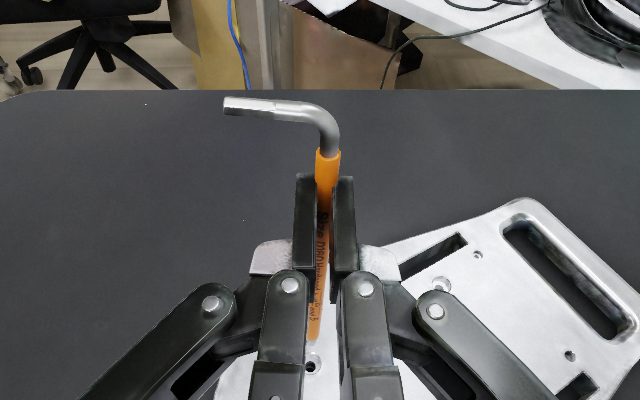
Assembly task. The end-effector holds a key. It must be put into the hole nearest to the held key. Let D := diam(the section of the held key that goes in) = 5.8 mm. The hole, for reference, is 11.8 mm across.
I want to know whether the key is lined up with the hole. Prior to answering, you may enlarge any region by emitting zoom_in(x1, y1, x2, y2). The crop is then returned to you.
zoom_in(270, 300, 370, 400)
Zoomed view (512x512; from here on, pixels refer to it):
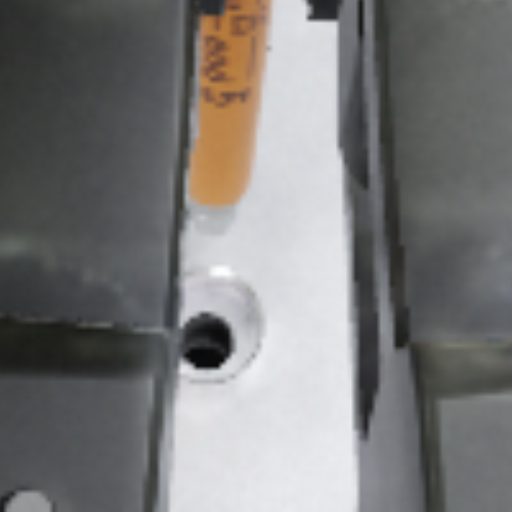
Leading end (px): [212, 218]
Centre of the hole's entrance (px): [207, 324]
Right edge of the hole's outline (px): [260, 328]
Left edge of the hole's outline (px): [155, 320]
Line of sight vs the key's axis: 24 deg
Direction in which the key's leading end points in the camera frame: [-0.05, 0.66, 0.75]
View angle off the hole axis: 16 deg
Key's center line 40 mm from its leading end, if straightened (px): [222, 75]
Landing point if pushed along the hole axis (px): [207, 280]
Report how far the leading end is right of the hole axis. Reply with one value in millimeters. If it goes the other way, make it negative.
-0.4
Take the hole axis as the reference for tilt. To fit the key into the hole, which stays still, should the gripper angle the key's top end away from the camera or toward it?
Angle the top end 5 degrees toward the camera.
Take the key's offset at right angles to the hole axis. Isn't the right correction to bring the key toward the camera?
Yes
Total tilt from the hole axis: 5 deg
